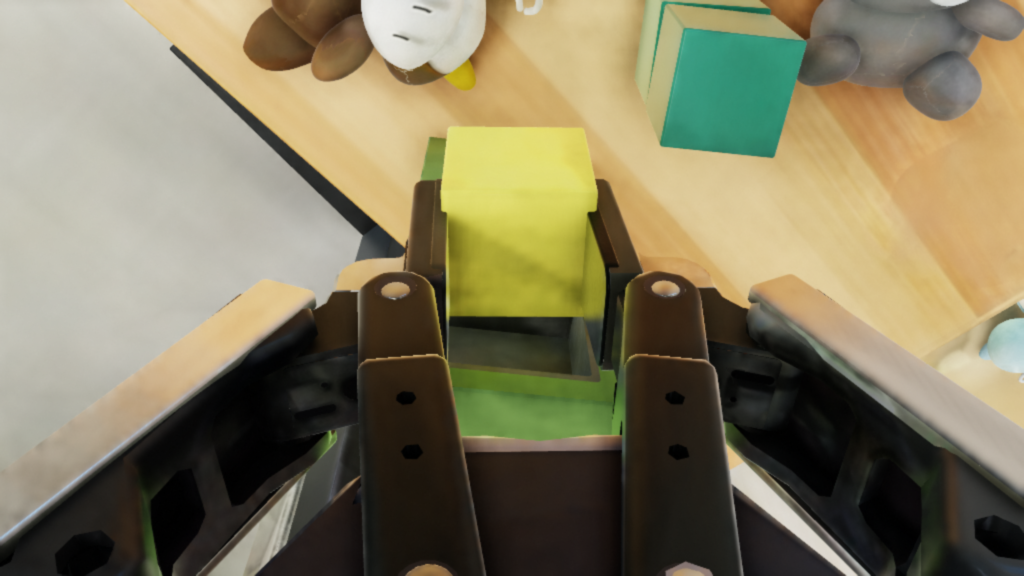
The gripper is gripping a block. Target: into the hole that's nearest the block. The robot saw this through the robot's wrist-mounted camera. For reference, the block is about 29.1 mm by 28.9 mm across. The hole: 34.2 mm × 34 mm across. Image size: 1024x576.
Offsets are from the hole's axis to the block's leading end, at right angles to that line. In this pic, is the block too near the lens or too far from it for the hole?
Too far
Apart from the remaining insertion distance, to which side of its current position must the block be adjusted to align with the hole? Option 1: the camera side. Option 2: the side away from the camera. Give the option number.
1
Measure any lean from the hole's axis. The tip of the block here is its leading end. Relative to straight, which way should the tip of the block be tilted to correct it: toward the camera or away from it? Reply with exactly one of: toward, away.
toward
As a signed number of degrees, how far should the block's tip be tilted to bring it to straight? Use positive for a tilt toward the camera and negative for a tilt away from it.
+4.0°
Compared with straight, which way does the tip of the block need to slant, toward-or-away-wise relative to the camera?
Toward the camera
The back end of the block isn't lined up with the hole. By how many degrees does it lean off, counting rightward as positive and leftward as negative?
-6.3°
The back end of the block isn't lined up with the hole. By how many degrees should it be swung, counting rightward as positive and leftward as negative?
+6.3°
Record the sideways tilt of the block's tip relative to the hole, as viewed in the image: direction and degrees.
Right, 6.3°
